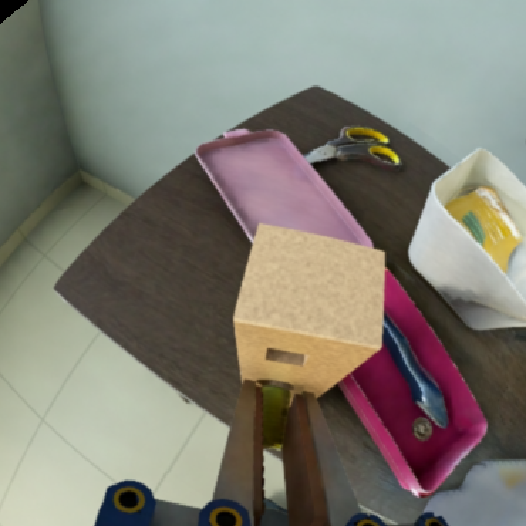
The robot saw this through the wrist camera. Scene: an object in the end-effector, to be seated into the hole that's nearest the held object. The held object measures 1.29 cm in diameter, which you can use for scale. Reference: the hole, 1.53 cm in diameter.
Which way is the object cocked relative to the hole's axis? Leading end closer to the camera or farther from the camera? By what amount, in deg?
1° farther
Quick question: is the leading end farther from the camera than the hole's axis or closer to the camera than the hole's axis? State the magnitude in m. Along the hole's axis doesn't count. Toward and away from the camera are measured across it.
Unclear from this view: probably between 0.0070 m closer and 0.0040 m farther. I'd look again from closer, or from another side.
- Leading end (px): (275, 389)
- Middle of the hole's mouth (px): (275, 384)
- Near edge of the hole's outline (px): (276, 380)
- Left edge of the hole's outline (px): (255, 381)
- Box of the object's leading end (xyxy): [259, 384, 291, 393]
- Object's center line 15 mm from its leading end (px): (269, 427)
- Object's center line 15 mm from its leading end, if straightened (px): (269, 427)
